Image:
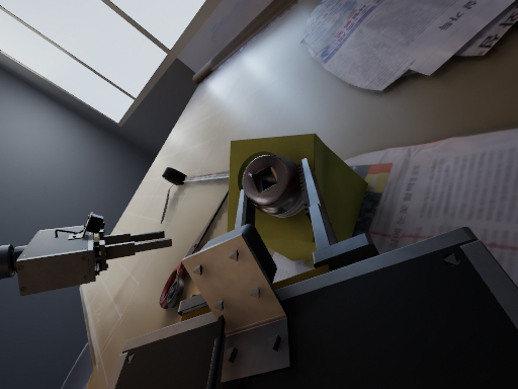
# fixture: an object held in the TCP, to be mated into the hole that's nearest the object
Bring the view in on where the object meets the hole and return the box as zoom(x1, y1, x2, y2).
zoom(170, 80, 360, 270)
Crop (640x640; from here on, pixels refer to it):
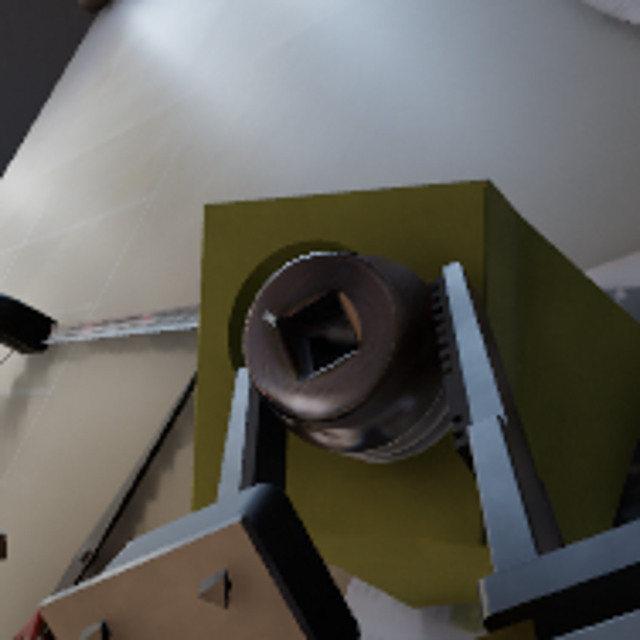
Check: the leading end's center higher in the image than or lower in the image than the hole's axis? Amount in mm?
lower, 3.4 mm
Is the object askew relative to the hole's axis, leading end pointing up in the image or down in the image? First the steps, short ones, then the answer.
Leading end at (384, 369)
30 mm back along its center line: (333, 343)
If it were straight, that would be at (336, 355)
The difference has a component of 11.4 px up in the image
At about 4.9 px/mm, that's 11.4 / 4.9 = 2.3 mm
Its back end leans asin(2.3 / 30) = 4° that way, so its leading end points down in the image
So: down
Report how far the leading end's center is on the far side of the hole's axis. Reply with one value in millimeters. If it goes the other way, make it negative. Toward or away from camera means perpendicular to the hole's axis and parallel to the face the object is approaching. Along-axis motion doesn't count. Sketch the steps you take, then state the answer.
Leading end at (384, 369), hole at (309, 331)
Gap along the axis ≈ 2.5 mm
Pushed straight in, it lands at (388, 371)
Its miss has a component of 87.2 px closer to the camera
Scale that way ≈ 3.87 px/mm
Offset = 87.2 / 3.87 = 22.5 mm
So: -22.5
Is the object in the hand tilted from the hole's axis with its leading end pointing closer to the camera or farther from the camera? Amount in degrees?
closer, 3 degrees
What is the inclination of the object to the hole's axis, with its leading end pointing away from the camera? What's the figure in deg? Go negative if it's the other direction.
-3
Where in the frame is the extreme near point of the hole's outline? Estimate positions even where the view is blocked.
(393, 357)
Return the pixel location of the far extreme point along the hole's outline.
(232, 307)
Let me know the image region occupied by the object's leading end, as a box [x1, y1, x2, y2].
[301, 280, 475, 461]
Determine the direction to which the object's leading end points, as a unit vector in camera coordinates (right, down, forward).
[0.43, 0.17, 0.89]
